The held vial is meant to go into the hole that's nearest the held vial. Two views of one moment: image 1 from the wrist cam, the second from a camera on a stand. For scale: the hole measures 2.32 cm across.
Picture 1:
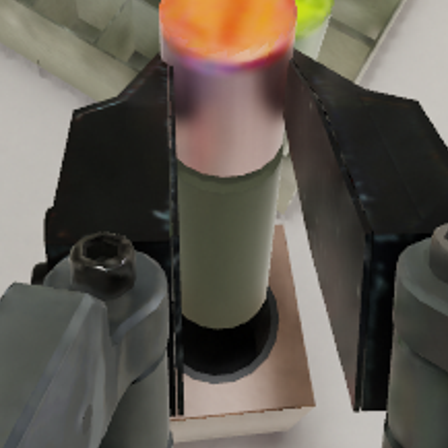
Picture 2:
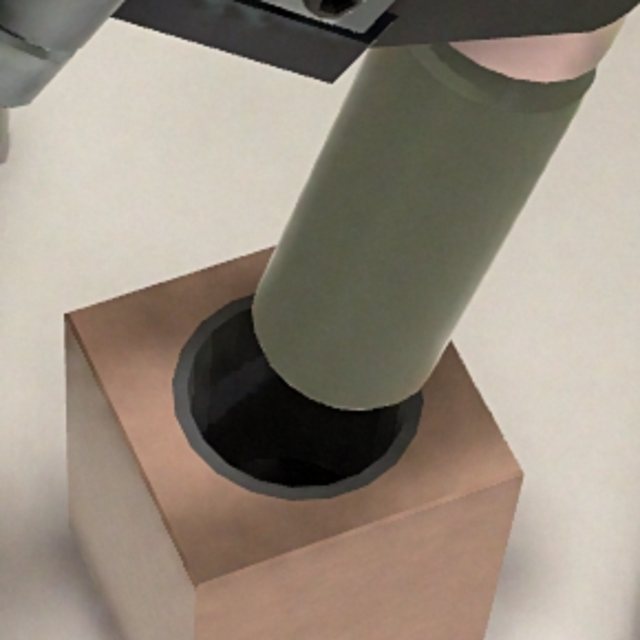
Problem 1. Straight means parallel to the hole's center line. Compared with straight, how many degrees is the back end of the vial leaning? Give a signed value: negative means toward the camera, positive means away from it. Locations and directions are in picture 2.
+7.6°
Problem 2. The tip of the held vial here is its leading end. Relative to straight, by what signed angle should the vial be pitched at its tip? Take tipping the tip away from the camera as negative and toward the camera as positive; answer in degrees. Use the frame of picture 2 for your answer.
-7.6°
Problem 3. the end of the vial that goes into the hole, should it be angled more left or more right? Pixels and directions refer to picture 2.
right
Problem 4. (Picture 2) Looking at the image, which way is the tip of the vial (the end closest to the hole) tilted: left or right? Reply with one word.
left
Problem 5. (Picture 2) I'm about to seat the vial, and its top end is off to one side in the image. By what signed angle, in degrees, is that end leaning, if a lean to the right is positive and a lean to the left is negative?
13.4°
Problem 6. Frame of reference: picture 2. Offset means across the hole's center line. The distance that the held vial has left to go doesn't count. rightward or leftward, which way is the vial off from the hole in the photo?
rightward
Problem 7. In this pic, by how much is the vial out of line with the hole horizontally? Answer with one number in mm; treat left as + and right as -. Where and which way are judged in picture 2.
-3.6 mm
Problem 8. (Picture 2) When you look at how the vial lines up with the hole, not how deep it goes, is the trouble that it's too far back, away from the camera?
Yes
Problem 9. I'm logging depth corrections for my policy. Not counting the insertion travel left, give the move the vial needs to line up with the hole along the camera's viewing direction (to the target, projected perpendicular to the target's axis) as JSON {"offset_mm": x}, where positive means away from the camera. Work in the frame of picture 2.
{"offset_mm": -1.4}
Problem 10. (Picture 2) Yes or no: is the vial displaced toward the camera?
No
